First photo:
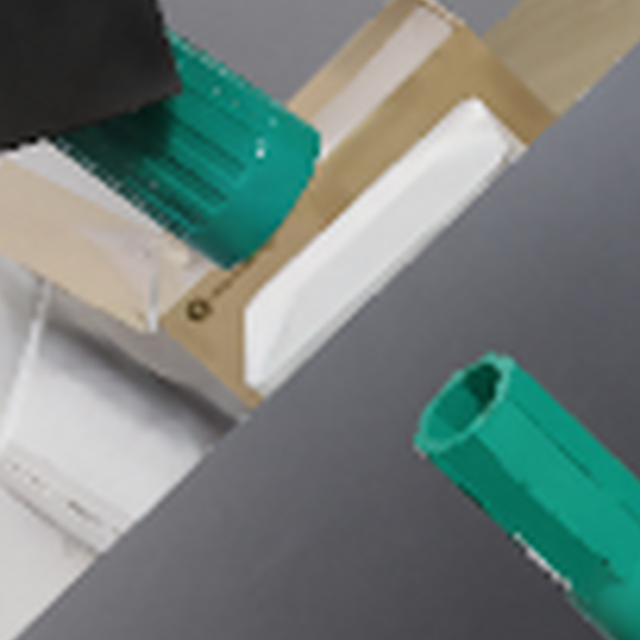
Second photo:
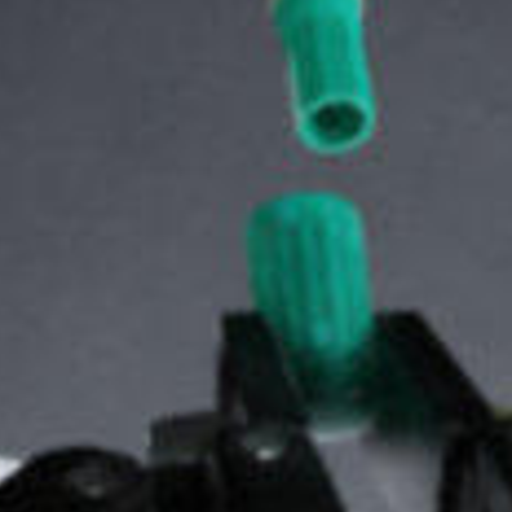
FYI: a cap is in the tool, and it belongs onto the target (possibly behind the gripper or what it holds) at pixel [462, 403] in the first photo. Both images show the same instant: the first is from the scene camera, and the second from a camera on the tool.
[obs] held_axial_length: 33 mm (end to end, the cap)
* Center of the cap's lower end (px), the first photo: x=270, y=199
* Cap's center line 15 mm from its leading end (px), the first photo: x=150, y=114
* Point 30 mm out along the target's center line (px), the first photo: x=244, y=196
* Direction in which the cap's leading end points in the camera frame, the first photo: [0.80, 0.56, 0.22]
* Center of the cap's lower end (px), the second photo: x=300, y=225
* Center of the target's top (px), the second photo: x=335, y=124
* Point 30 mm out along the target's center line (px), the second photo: x=358, y=258
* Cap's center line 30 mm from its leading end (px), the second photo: x=324, y=405
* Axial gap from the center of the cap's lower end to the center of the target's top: 26 mm
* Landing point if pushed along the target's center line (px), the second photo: x=286, y=110
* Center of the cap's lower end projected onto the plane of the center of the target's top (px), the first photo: x=447, y=367

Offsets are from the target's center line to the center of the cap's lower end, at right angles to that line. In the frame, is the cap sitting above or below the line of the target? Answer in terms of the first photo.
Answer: Above

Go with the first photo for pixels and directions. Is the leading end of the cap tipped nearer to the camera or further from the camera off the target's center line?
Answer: Further

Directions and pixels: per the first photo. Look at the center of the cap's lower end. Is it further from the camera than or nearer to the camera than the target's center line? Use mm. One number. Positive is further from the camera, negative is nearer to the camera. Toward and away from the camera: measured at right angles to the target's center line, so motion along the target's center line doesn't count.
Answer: 9

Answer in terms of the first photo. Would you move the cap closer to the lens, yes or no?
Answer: Yes

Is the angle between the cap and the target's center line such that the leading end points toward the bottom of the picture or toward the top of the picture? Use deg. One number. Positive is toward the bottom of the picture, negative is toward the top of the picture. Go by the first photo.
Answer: -8

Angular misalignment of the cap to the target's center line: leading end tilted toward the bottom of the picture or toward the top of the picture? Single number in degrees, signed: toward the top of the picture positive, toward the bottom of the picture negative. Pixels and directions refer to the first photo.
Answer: 8
